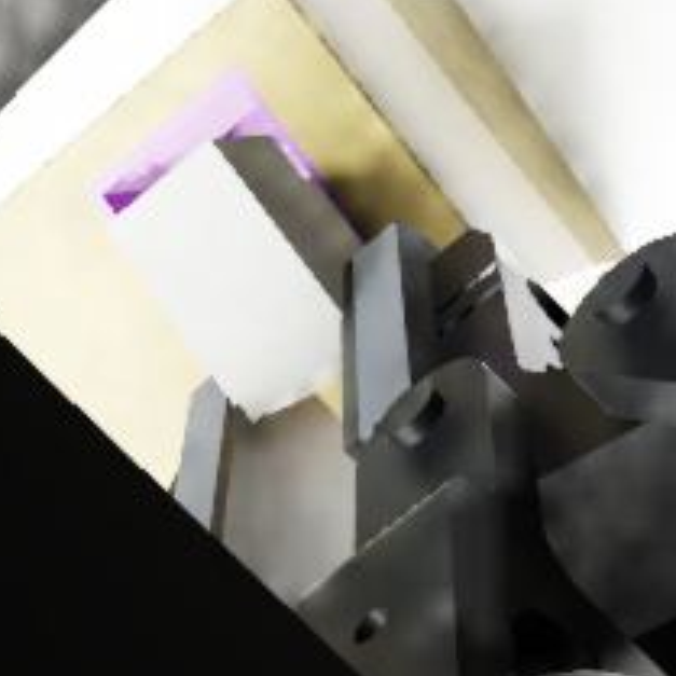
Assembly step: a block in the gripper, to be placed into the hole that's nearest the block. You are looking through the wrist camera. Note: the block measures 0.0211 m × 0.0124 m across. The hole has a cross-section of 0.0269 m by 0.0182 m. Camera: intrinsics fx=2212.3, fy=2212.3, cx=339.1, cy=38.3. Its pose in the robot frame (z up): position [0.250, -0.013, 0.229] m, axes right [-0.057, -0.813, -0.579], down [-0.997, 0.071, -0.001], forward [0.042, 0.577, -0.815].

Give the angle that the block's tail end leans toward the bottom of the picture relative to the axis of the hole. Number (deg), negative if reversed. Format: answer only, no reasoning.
0.7

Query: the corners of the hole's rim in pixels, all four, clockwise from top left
[100, 195], [236, 78], [405, 299], [263, 415]

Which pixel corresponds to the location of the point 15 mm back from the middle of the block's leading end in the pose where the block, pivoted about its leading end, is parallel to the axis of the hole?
[270, 268]

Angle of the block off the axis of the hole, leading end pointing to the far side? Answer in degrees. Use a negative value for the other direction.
0.1

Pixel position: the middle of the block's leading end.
[321, 256]

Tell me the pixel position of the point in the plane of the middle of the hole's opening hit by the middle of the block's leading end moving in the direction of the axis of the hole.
[323, 255]

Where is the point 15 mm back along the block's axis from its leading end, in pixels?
[271, 270]

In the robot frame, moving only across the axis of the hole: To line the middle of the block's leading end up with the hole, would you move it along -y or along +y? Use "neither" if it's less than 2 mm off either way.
+y

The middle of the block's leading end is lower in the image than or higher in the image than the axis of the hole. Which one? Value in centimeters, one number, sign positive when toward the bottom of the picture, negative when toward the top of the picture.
0.2

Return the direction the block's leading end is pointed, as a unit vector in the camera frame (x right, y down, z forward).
[0.29, 0.01, 0.96]

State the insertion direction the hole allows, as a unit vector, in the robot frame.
[0.00, 0.32, -0.95]

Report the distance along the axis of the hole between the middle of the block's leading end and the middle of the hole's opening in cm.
0.1 cm

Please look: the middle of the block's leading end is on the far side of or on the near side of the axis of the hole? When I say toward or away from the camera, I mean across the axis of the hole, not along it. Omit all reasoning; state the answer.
Near side

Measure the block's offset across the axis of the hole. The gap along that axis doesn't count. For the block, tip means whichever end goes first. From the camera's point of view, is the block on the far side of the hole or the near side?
The near side

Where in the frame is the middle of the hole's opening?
[249, 246]

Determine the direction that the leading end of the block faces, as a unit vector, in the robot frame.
[0.01, 0.32, -0.95]
